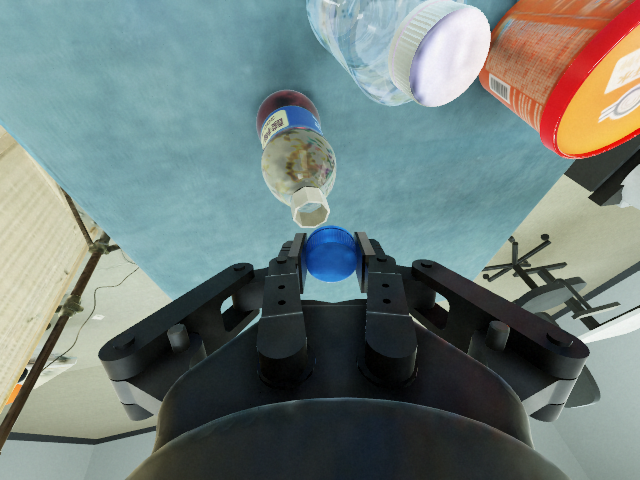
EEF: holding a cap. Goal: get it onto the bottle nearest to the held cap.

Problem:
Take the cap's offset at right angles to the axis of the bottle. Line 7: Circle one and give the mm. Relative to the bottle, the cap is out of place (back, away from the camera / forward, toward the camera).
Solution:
Back, away from the camera, 8.3 mm

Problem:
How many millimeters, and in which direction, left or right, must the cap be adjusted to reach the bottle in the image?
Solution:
6.5 mm, left

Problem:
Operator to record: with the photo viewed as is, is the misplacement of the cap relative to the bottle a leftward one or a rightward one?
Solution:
Rightward

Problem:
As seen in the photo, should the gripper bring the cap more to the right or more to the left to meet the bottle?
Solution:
It should bring it more to the left.

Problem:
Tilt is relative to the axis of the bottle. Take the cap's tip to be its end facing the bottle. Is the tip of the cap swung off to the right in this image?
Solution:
Yes.

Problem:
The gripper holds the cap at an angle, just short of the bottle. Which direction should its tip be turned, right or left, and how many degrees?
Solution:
Left, 8 degrees

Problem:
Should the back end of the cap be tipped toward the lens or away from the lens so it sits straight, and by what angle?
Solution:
Away from the lens, 19°

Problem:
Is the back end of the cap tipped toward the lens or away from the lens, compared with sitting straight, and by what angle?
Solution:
Toward the lens, 19°

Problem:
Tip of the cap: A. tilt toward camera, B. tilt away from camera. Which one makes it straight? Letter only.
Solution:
A
